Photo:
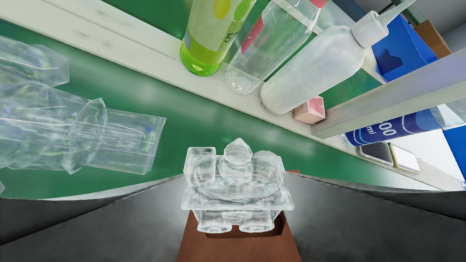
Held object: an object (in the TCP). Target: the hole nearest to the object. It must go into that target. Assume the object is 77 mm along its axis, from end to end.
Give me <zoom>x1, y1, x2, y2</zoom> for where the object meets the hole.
<zoom>130, 70, 320, 260</zoom>
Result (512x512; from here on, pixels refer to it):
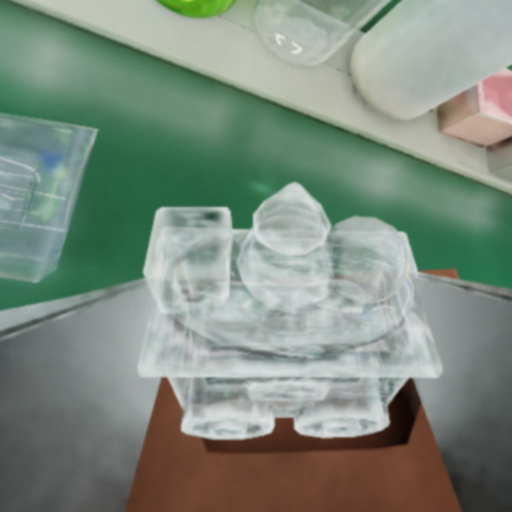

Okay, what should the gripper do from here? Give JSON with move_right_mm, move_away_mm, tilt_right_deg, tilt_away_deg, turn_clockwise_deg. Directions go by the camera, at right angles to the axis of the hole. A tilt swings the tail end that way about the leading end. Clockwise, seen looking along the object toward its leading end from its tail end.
{"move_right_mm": 5.6, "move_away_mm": -0.9, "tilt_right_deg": -3, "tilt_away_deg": 10, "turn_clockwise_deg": 0}
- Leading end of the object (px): (282, 371)
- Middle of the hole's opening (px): (303, 380)
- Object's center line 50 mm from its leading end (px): (283, 280)
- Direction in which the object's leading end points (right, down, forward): [0.01, 0.70, 0.71]
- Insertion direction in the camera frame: [0.06, 0.81, 0.58]
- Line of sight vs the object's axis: 18°
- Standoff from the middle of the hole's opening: 3.8 mm
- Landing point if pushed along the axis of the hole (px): (283, 378)
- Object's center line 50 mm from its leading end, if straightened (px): (270, 245)
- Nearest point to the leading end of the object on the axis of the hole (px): (302, 373)
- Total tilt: 10°
